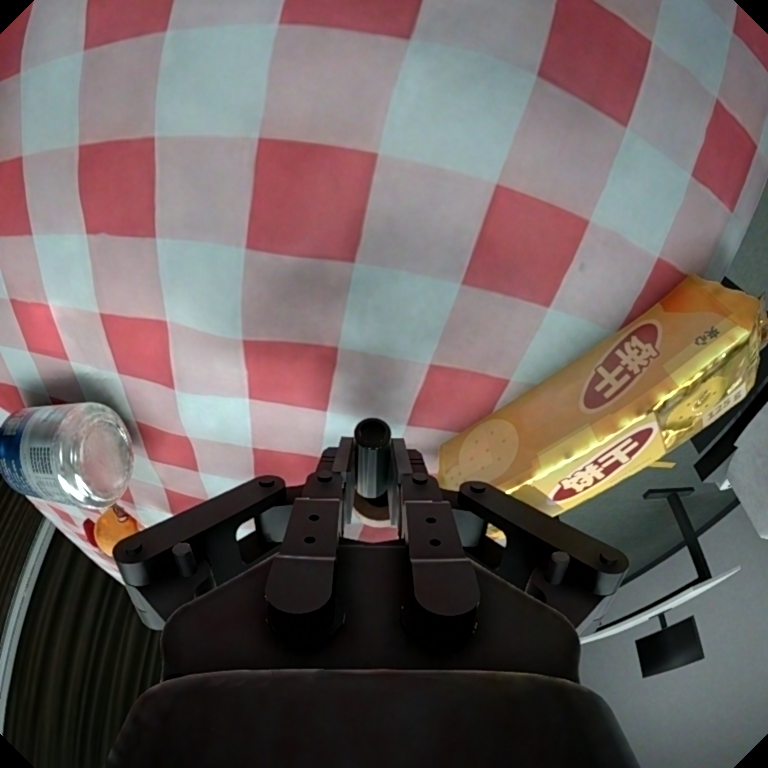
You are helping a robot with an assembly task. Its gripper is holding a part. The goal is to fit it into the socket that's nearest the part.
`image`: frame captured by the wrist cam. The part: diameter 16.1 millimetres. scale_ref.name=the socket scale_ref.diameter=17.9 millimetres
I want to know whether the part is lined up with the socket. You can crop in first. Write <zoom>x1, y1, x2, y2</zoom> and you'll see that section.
<zoom>310, 410, 440, 540</zoom>
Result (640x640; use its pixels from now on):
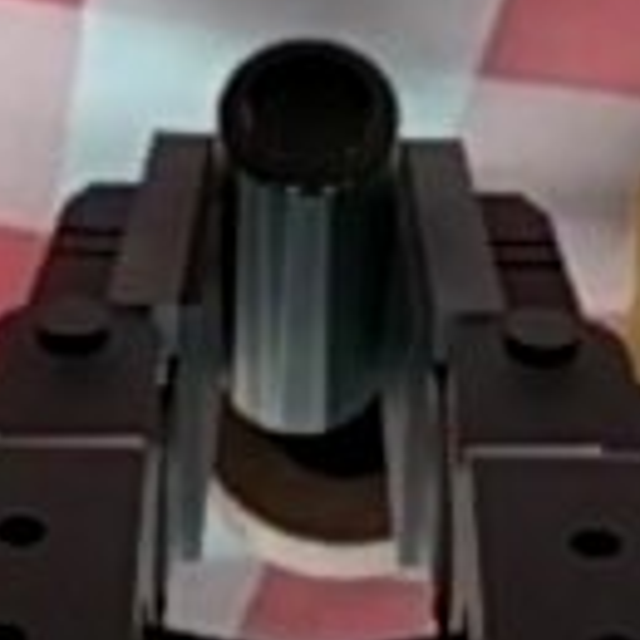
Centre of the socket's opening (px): [345, 394]
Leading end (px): [301, 357]
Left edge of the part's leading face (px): [216, 350]
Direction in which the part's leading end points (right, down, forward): [-0.04, 0.66, 0.75]
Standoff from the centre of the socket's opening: 15 mm
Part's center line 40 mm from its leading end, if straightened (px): [307, 203]

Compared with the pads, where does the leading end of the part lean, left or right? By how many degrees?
Right, 0.2°

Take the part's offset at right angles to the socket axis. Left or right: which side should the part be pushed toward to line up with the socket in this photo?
right

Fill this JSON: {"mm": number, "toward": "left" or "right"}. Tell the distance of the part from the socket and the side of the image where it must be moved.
{"mm": 5, "toward": "right"}

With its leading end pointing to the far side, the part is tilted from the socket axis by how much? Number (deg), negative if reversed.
-8.4

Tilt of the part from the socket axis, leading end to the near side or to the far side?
Near side

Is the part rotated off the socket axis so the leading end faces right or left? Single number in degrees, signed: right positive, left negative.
0.6

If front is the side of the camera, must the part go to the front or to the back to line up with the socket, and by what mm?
To the back, 1 mm.

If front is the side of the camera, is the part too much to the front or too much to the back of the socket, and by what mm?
Too much to the front, 1 mm.
